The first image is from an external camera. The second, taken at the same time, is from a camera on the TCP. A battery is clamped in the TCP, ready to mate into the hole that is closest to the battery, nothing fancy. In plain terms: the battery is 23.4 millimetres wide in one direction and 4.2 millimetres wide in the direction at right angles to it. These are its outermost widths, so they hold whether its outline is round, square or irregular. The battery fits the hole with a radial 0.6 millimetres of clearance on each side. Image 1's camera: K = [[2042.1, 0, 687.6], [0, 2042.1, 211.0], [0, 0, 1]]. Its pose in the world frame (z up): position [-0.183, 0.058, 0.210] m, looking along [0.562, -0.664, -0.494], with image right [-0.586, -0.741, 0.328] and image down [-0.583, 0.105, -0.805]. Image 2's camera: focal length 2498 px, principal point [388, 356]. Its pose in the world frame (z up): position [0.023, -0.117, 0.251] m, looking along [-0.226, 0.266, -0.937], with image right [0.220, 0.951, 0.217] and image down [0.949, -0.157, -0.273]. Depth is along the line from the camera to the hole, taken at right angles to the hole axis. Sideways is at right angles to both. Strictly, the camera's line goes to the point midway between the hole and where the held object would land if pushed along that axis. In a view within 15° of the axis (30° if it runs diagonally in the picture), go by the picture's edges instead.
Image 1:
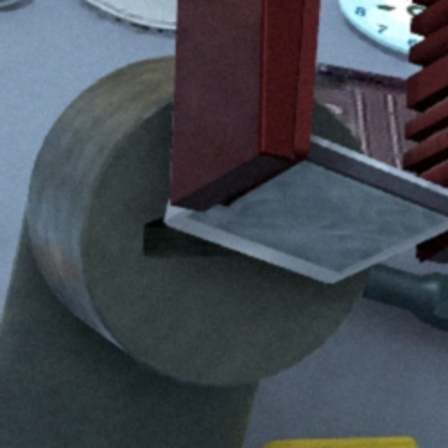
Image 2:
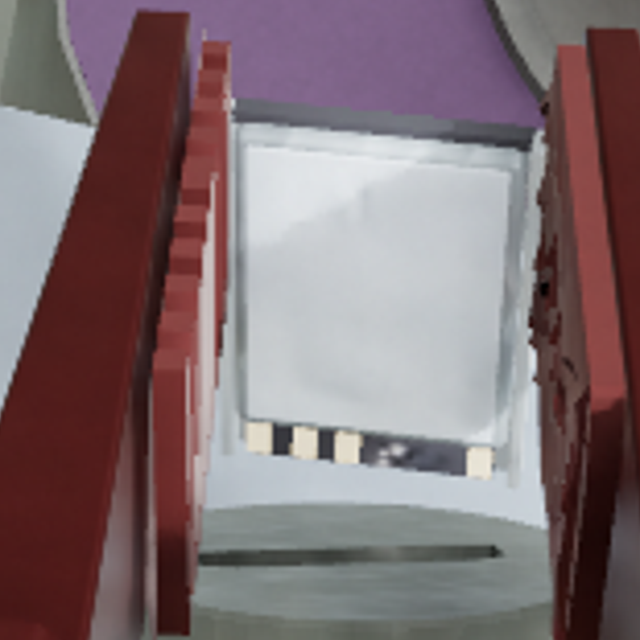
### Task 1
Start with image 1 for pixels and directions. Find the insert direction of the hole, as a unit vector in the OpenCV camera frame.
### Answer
[-0.56, -0.20, 0.80]

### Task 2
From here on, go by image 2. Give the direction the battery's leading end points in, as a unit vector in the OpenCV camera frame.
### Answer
[-0.03, 0.81, 0.59]

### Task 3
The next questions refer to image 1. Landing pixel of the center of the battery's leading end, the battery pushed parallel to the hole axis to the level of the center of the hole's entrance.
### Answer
[228, 230]

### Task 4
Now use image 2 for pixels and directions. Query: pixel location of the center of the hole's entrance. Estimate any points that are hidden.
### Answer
[350, 555]

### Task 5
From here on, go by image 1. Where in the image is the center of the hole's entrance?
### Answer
[238, 235]

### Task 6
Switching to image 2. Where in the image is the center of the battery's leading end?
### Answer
[371, 463]

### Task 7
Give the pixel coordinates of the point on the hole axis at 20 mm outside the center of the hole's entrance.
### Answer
[355, 305]

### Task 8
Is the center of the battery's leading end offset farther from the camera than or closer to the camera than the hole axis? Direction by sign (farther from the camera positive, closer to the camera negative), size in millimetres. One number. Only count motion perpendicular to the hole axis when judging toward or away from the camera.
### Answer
-0.3

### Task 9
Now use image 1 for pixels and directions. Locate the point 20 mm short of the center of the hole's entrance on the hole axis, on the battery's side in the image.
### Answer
[303, 269]

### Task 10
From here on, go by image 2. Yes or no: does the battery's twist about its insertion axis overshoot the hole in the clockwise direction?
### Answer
Yes

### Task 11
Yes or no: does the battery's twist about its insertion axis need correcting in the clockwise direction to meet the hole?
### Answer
No

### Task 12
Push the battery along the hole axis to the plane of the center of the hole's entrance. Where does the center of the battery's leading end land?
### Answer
[369, 556]

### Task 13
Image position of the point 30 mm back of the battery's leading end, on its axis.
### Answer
[382, 133]

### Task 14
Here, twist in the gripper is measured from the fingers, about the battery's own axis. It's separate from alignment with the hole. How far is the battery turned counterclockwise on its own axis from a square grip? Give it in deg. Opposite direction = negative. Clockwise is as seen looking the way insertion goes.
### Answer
-8

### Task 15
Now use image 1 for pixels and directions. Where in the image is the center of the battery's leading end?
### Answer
[251, 243]

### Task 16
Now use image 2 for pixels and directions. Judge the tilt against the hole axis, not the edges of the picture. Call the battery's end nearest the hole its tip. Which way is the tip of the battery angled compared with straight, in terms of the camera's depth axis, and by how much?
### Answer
Away from the camera, 27°

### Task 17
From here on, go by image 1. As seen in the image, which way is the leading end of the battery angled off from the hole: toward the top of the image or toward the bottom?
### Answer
bottom

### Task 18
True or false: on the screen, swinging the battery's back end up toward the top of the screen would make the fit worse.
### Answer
True

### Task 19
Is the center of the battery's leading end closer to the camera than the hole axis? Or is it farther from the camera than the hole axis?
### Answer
closer

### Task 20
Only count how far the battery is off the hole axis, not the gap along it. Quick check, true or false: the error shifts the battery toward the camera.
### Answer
True
